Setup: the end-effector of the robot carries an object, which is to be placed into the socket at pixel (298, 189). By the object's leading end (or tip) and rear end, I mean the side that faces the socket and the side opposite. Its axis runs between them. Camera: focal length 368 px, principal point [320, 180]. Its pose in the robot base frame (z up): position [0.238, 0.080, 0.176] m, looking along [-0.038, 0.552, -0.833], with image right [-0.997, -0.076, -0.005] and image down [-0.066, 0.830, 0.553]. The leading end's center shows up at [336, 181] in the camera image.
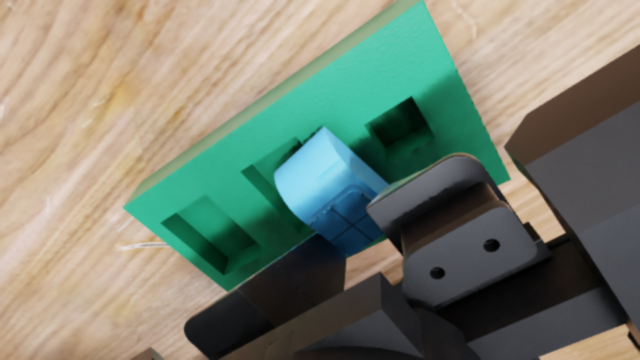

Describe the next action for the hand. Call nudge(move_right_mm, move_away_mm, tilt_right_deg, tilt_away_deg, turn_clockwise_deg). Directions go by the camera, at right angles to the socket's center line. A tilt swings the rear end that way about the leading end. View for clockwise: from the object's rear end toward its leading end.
nudge(-18.1, 12.9, -1, 0, 11)
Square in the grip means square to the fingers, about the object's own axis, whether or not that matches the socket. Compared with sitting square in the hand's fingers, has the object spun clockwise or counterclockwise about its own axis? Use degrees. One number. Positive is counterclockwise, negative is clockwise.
6
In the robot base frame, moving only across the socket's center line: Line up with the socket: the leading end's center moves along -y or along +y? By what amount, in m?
0.0139 m +y
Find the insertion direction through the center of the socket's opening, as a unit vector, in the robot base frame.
[0.00, 0.00, -1.00]
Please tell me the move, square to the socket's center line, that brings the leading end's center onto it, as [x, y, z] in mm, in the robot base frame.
[17.4, 13.9, 0.0]
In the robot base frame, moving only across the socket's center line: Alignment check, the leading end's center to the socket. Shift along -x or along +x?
+x
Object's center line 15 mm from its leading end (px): [338, 201]
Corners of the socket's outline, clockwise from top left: [240, 171], [295, 136], [353, 207], [301, 234]
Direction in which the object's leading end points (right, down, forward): [-0.01, -0.55, 0.83]
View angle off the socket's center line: 35 deg
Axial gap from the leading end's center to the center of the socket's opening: 0.0113 m
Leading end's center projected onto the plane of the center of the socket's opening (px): [335, 168]
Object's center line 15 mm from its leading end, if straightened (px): [337, 201]
